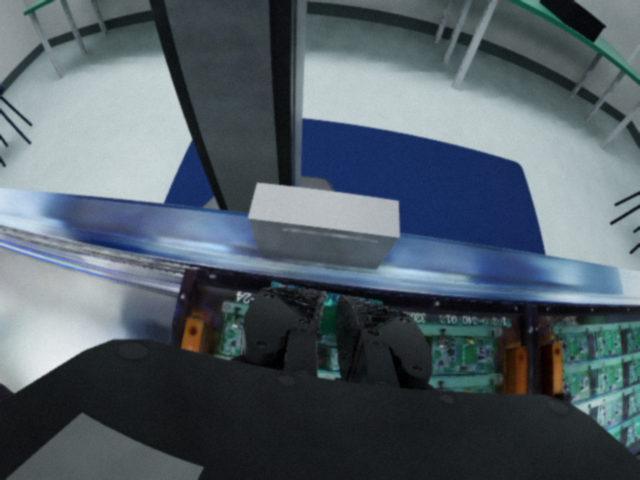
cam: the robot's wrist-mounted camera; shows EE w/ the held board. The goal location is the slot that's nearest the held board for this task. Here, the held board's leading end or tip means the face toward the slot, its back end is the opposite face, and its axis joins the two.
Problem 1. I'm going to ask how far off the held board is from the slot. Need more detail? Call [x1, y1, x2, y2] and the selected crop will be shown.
[210, 180, 430, 400]
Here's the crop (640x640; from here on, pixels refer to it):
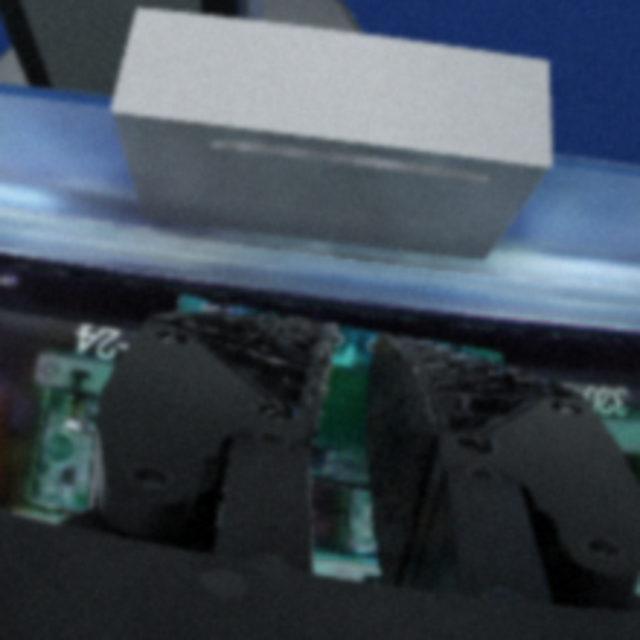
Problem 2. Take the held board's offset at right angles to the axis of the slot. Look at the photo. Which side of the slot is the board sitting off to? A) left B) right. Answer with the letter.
B
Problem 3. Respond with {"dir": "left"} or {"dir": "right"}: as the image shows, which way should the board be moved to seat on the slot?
{"dir": "left"}
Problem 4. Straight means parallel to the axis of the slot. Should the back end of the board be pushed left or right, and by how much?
Right, 4°
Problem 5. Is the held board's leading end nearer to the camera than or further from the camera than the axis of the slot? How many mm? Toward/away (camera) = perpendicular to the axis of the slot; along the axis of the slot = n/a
nearer, 14.6 mm
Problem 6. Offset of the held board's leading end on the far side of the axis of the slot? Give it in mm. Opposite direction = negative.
-14.6
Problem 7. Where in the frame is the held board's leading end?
(342, 325)
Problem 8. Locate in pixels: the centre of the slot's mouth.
(351, 159)
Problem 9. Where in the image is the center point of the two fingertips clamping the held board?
(352, 352)
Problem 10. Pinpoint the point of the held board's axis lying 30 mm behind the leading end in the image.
(316, 472)
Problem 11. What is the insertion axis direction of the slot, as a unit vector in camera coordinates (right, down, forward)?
[0.11, -0.89, 0.44]
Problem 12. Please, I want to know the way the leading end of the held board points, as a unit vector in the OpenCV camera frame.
[0.17, -0.88, 0.45]
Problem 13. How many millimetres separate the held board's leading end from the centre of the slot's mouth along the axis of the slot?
44.9 mm
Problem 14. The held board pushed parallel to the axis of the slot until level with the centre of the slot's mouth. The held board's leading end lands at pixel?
(361, 130)
